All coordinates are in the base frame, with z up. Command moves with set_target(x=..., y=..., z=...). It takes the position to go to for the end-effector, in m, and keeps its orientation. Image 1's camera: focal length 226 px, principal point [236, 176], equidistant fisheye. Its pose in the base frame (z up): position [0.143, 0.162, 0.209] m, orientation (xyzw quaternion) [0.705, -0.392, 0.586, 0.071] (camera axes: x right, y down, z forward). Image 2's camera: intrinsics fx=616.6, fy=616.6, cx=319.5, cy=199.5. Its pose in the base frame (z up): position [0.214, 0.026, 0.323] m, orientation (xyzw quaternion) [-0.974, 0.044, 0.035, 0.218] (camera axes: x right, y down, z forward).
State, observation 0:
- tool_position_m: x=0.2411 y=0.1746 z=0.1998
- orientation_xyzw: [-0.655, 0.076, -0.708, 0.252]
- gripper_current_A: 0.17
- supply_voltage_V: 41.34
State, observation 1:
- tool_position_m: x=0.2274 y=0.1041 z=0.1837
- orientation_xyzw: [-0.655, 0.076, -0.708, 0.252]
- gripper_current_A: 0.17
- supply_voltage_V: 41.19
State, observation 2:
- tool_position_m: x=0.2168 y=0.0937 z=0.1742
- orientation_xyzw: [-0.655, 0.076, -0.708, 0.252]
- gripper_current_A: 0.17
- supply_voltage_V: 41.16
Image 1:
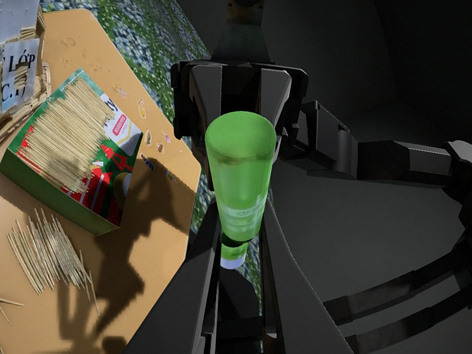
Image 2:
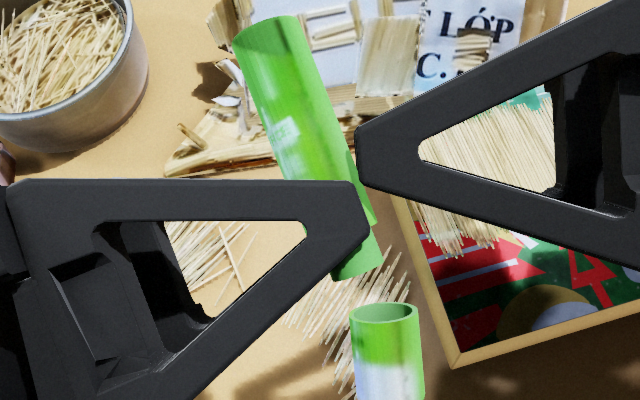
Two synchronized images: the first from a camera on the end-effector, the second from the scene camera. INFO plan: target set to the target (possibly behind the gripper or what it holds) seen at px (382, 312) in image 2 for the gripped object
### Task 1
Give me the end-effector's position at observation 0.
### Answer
x=0.2411 y=0.1746 z=0.1998

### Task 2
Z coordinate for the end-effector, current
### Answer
0.1742

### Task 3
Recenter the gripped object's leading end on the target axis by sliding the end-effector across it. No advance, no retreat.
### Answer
set_target(x=0.2223, y=0.0957, z=0.1711)
